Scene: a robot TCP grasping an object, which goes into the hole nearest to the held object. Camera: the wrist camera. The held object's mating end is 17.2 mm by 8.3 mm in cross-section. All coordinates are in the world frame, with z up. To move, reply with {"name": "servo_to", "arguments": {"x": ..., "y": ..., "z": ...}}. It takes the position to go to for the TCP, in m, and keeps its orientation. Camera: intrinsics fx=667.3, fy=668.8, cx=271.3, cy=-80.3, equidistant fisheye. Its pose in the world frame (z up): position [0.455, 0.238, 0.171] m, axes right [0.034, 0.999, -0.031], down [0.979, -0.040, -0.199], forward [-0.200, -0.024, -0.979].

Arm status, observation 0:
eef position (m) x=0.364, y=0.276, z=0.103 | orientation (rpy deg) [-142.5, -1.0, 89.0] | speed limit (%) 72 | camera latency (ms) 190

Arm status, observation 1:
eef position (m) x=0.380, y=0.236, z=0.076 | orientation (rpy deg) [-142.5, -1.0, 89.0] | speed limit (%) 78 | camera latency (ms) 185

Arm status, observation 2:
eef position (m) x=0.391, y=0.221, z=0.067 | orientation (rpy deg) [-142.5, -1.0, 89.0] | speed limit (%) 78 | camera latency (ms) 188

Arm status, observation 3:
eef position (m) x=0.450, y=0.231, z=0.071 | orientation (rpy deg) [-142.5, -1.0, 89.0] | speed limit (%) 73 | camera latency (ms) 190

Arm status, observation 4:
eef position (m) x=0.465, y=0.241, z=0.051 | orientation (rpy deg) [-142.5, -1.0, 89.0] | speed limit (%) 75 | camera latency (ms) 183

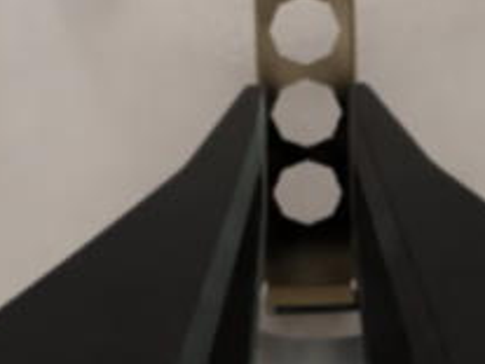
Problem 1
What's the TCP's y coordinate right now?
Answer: 0.241

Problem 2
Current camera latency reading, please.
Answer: 183 ms

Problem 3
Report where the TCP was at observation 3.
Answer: x=0.450, y=0.231, z=0.071
